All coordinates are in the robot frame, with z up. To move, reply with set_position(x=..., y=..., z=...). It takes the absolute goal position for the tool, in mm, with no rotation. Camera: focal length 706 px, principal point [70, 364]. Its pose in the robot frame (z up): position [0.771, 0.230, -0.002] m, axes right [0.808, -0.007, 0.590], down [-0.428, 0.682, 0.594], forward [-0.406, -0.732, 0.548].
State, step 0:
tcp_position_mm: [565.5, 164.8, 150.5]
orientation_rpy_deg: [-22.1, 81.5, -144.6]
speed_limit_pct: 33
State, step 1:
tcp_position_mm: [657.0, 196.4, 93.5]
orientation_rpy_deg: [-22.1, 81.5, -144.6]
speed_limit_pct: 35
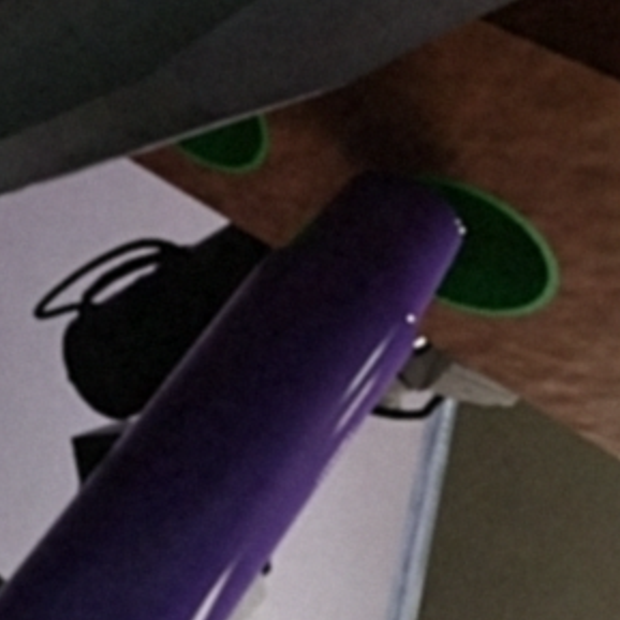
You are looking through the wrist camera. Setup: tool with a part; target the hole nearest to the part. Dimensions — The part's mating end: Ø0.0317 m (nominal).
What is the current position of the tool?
[657.0, 196.4, 93.5]
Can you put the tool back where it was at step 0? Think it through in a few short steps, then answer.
Now at [657.0, 196.4, 93.5]
Move by [-91.5, -31.6, 57.0]
x: 657.0 - 91.5 = 565.5
y: 196.4 - 31.6 = 164.8
z: 93.5 + 57.0 = 150.5
Answer: set_position(x=565.5, y=164.8, z=150.5)
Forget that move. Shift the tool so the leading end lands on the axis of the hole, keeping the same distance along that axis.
set_position(x=658.1, y=197.8, z=108.6)
